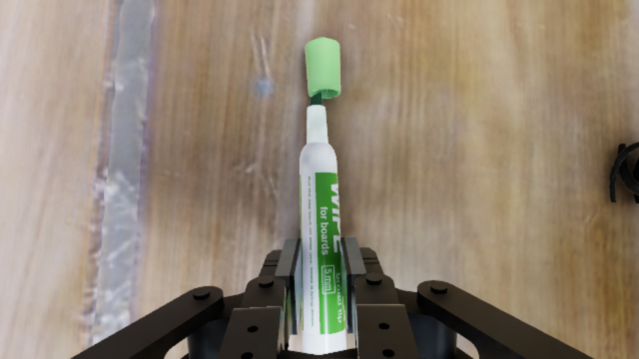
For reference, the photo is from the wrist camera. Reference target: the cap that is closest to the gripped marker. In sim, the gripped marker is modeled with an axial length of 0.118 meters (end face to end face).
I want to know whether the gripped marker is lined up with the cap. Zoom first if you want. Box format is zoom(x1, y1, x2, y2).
zoom(250, 20, 390, 160)
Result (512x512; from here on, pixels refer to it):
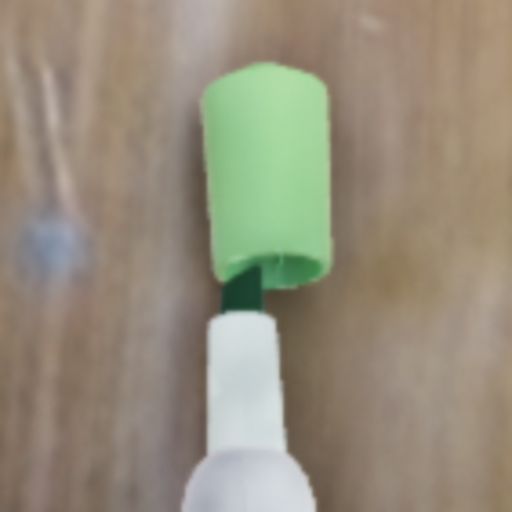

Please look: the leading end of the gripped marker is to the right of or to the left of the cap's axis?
Left

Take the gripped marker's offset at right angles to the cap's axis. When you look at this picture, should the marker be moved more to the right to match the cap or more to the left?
right

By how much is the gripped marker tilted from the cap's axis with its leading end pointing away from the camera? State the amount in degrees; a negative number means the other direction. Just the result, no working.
0

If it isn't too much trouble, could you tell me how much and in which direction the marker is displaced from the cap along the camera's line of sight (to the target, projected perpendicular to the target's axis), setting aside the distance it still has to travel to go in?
15.7 mm toward the camera

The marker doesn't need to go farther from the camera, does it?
Yes, it does.
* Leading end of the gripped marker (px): [247, 265]
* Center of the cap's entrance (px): [272, 271]
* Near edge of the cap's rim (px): [272, 253]
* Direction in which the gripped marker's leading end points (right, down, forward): [-0.03, -0.99, 0.10]
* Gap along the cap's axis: 4.4 mm
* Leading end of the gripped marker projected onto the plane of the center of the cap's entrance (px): [246, 230]
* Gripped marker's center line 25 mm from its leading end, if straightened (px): [257, 471]
